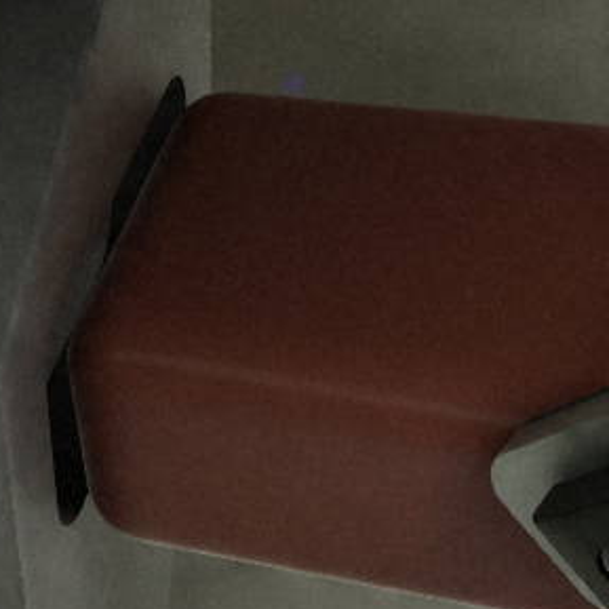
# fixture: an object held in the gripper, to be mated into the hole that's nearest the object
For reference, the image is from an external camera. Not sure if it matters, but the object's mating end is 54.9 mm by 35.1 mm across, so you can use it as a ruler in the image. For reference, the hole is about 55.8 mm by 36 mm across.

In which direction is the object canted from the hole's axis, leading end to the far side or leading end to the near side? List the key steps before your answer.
If it were straight, the object would be seen about 76° from end-on
It's seen about 73° from end-on
Its tail end leans 76 - 73 = 3° to the near side, so its leading end points to the far side
Answer: Far side
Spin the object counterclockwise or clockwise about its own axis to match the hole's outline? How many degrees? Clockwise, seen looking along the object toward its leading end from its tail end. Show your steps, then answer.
Across its leading end, its midline runs from (118, 212) to (142, 381)
Matched to the hole, that would run from (118, 214) to (142, 380)
So it's rolled about 1° clockwise
Answer: 1 degree counterclockwise
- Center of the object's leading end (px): (131, 300)
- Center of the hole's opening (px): (125, 293)
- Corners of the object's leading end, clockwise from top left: (175, 98), (193, 263), (82, 516), (52, 346)
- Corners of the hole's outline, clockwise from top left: (184, 50), (190, 256), (62, 554), (41, 343)
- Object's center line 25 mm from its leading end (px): (329, 327)
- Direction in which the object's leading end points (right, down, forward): [-0.91, -0.11, 0.40]
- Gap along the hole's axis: 0.8 mm
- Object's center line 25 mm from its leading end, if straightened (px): (329, 338)
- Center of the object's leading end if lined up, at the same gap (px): (131, 295)
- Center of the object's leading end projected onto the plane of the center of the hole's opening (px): (124, 299)
